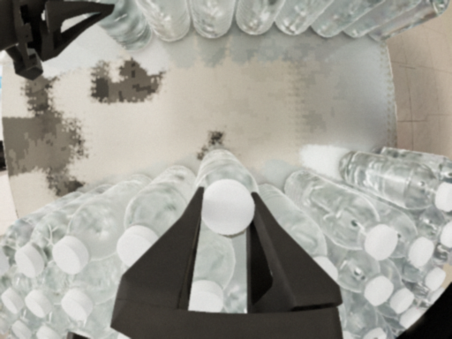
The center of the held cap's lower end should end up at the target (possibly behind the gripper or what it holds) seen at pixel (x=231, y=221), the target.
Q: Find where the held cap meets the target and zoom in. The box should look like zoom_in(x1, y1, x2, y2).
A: zoom_in(150, 100, 290, 240)
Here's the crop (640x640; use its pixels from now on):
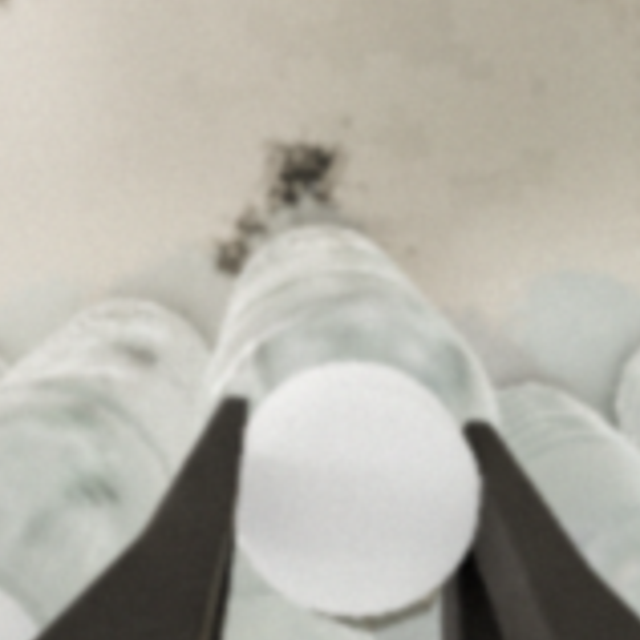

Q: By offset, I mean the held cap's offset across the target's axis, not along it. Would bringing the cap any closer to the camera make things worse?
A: Yes

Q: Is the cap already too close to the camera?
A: Yes

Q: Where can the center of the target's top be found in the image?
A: [372, 556]

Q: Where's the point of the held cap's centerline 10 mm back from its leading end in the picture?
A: [356, 495]

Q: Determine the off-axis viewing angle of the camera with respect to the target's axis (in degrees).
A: 23°

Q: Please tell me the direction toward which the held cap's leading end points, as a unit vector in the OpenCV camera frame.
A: [-0.07, -0.13, 0.99]

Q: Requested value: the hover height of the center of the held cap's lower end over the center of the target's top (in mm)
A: 4.5 mm

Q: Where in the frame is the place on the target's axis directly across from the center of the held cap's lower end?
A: [375, 570]

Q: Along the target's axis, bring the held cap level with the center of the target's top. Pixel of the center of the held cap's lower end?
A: [348, 461]
